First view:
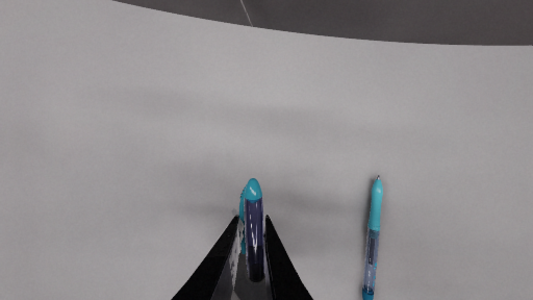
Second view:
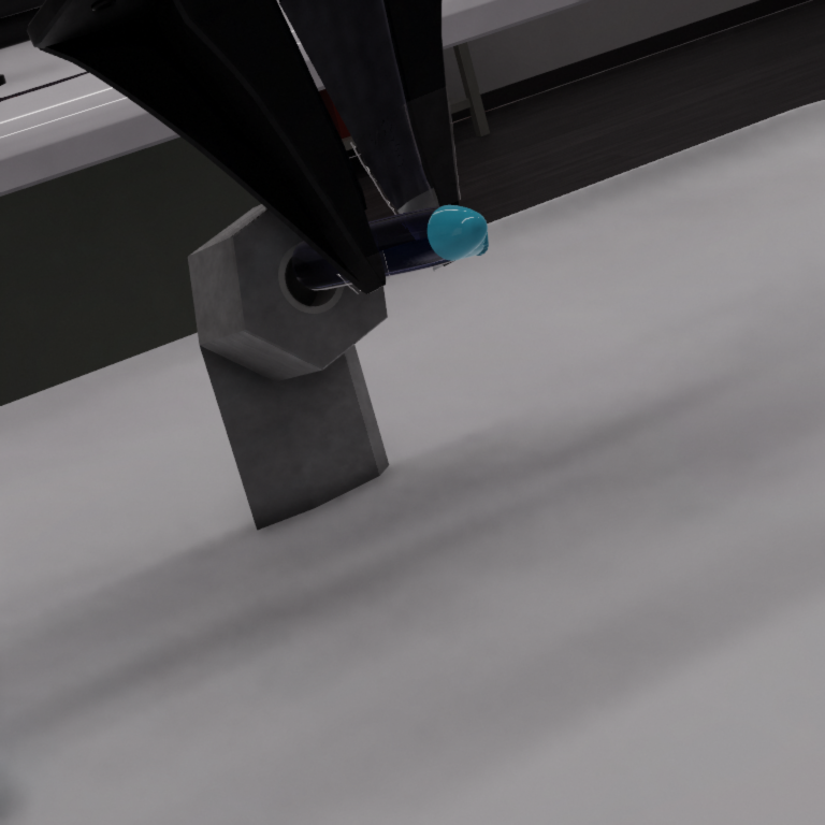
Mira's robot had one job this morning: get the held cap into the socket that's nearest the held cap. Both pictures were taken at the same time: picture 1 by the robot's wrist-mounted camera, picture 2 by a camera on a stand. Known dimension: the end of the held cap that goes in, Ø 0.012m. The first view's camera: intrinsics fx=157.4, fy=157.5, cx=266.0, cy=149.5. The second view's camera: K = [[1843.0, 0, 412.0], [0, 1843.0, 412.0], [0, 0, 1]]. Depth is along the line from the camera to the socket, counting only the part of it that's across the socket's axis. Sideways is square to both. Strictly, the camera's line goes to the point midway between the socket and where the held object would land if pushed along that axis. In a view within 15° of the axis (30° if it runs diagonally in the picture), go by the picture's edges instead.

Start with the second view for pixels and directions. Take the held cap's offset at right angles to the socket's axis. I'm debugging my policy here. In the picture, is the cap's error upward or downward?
Upward

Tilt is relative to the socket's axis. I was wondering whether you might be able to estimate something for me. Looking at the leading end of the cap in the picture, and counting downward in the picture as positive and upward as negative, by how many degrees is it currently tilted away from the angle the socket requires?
-4°

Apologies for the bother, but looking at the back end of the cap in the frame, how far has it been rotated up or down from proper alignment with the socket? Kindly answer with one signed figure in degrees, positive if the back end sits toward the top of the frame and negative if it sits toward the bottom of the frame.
-4°
